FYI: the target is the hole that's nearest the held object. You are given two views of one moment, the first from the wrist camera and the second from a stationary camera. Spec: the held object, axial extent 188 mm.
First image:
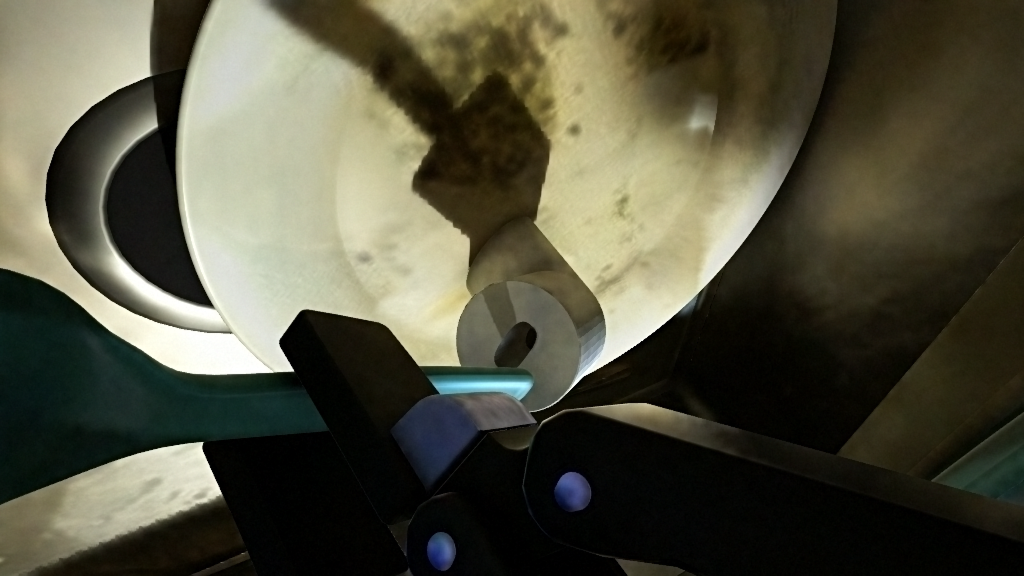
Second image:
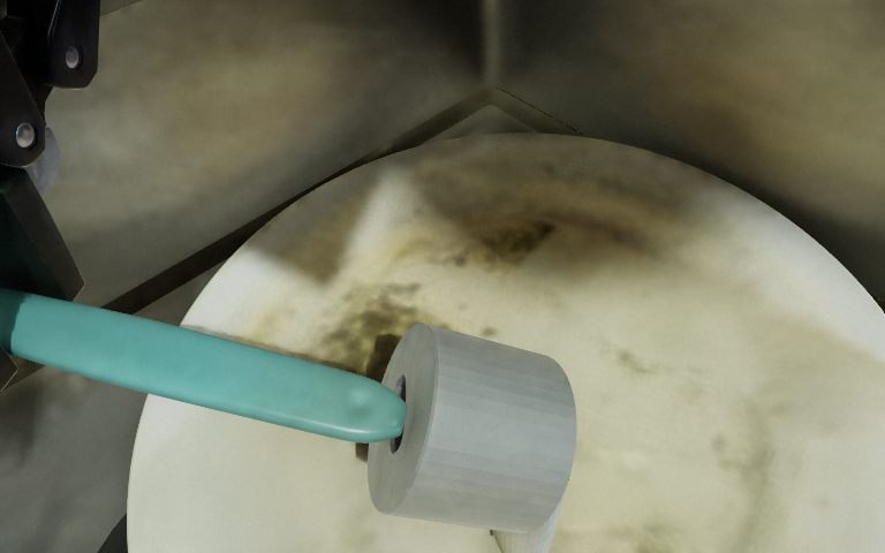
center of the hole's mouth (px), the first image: [514, 347]
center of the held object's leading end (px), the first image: [525, 387]
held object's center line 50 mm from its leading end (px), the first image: [441, 392]
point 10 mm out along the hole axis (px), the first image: [503, 354]
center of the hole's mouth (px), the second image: [398, 412]
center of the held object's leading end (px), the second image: [404, 420]
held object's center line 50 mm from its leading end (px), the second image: [182, 363]
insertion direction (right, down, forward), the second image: [0.91, 0.27, 0.31]
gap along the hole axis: 2.3 mm
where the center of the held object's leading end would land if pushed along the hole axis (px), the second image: [414, 422]
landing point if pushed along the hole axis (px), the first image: [527, 385]
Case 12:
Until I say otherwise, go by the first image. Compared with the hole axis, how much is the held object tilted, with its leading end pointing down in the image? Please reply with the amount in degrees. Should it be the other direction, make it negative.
15
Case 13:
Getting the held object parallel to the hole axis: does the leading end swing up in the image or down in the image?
up
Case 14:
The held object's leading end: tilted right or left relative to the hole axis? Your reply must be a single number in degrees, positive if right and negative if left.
4
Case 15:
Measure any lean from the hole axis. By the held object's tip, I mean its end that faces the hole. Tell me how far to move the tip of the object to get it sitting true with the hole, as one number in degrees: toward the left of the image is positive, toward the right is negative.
4°
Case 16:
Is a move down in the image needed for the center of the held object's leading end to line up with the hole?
no
